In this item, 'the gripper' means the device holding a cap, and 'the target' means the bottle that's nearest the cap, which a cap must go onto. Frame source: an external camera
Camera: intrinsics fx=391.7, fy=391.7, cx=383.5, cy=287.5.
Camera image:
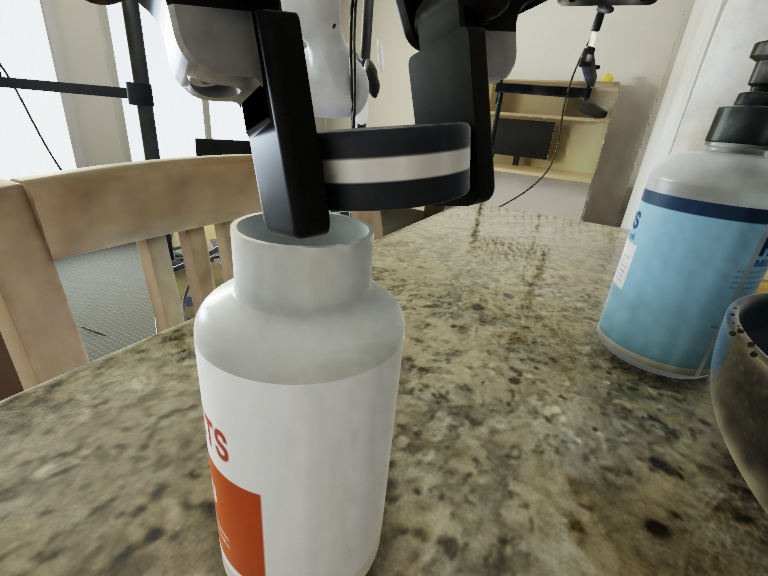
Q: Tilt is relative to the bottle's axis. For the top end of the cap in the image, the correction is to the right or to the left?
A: right
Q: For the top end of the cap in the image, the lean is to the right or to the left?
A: left
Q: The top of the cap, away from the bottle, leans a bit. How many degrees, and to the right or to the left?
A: 8° to the left
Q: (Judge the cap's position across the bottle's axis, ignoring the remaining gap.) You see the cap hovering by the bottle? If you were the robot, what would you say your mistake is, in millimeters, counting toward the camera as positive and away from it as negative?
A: -5 mm
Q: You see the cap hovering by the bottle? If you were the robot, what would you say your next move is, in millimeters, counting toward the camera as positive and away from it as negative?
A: +5 mm
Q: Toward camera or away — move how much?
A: 5 mm toward the camera.
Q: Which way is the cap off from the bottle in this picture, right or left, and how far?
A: Right, 18 mm
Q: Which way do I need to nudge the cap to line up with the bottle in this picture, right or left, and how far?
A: Left, 18 mm
